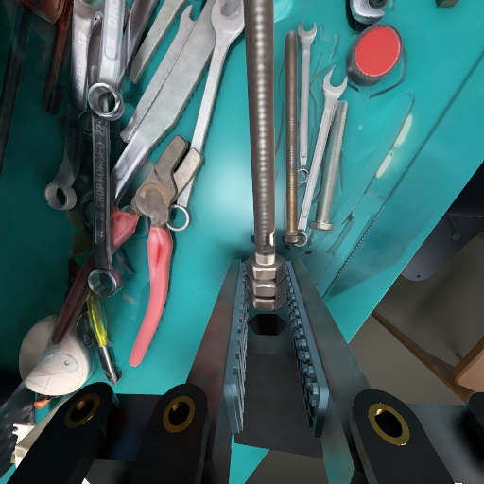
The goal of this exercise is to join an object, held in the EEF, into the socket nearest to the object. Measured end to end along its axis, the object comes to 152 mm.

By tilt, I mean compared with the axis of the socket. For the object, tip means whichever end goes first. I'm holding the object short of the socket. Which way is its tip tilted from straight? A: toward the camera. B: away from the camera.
B

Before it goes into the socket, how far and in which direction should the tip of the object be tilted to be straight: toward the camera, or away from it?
11° toward the camera

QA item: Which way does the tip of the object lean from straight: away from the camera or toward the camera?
The tip leans 11° away from the camera.
